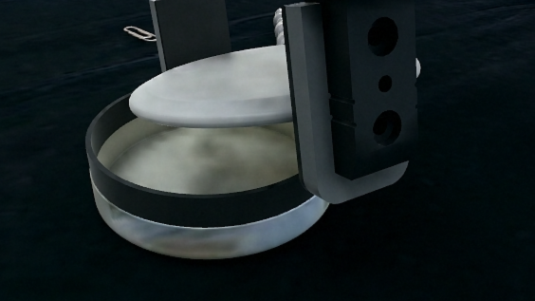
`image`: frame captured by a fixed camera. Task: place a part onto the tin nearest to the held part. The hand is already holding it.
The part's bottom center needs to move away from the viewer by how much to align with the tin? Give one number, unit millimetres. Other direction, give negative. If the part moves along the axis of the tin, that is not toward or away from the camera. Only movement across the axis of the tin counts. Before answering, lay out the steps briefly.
Bottom at (272, 83), tin at (212, 124)
Gap along the axis ≈ 18.1 mm
Pushed straight on, it lands at (271, 143)
Its miss has a component of 20.0 px toward the viewer
Scale that way ≈ 1.72 px/mm
Offset = 20.0 / 1.72 = 11.6 mm
Final answer: 11.6
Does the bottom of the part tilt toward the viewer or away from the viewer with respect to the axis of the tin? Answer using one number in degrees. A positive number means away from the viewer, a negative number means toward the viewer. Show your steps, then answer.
Bottom at (272, 83)
10 mm back along its center line: (267, 44)
If it were straight, that would be at (272, 46)
The difference has a component of 2.8 px away from the viewer
At about 1.41 px/mm, that's 2.8 / 1.41 = 2.0 mm
Its top leans asin(2.0 / 10) = 12° that way, so its bottom points toward the viewer
Final answer: -12
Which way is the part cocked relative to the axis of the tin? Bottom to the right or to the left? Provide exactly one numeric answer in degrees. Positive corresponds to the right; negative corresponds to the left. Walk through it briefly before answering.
Bottom at (272, 83)
10 mm back along its center line: (267, 44)
If it were straight, that would be at (272, 46)
The difference has a component of 4.8 px to the left
At about 3.96 px/mm, that's 4.8 / 3.96 = 1.2 mm
Its top leans asin(1.2 / 10) = 7° that way, so its bottom points to the right
Final answer: 7
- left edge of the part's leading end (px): (132, 102)
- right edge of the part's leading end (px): (413, 63)
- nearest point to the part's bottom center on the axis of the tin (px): (210, 67)
